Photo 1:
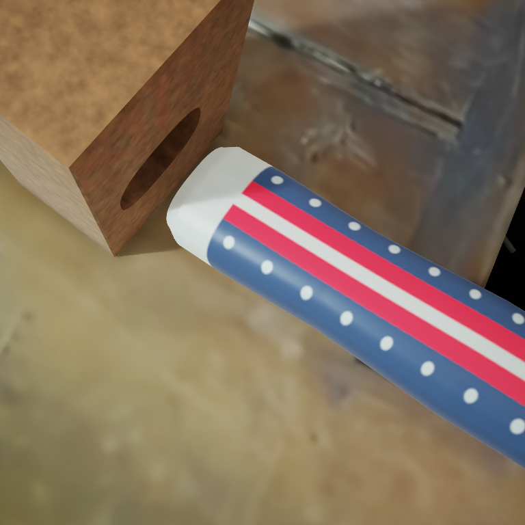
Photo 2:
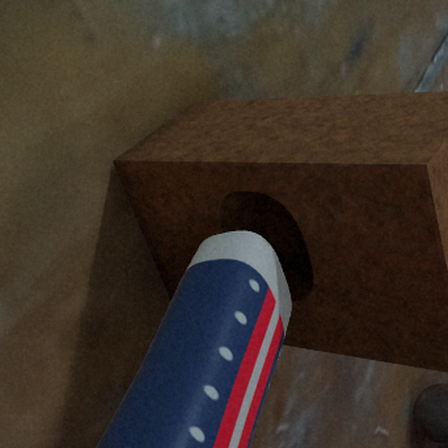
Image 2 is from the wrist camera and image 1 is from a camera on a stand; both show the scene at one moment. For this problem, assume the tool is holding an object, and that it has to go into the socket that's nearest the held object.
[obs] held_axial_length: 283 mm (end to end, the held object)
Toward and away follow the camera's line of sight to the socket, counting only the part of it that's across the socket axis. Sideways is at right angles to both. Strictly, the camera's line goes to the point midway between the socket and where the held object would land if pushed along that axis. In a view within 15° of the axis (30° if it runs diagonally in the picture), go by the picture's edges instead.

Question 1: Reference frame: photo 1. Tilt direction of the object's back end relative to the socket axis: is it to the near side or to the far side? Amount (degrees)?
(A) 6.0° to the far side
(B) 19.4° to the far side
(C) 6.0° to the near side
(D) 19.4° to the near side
D
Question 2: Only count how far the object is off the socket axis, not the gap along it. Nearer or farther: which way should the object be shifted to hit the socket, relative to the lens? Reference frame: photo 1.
Farther
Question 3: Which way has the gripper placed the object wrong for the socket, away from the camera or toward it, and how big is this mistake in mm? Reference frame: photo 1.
Toward the camera, 3.7 mm.
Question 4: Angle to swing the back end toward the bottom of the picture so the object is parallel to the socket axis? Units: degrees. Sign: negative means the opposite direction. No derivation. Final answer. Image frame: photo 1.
5.3
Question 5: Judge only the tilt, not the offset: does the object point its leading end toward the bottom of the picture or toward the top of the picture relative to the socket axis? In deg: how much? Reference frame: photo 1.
Down, 5.3°
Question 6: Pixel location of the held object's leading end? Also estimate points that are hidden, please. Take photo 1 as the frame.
(195, 187)
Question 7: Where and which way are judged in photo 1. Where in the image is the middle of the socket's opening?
(161, 159)
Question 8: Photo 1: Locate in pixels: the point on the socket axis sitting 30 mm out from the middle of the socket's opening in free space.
(246, 226)
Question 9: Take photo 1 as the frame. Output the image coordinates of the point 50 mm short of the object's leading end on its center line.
(349, 284)
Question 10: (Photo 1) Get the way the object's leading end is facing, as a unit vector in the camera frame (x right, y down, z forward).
[-0.80, -0.52, 0.31]
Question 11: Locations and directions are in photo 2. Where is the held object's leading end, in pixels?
(249, 272)
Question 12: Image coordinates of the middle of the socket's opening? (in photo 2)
(265, 247)
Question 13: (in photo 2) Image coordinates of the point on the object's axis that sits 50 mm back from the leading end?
(192, 412)
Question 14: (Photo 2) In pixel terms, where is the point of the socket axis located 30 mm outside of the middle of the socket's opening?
(201, 315)
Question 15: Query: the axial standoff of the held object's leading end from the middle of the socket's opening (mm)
12.8 mm
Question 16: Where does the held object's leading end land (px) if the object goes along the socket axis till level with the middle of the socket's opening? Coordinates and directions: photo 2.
(275, 245)
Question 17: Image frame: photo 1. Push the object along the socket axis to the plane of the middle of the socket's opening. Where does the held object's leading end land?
(158, 158)
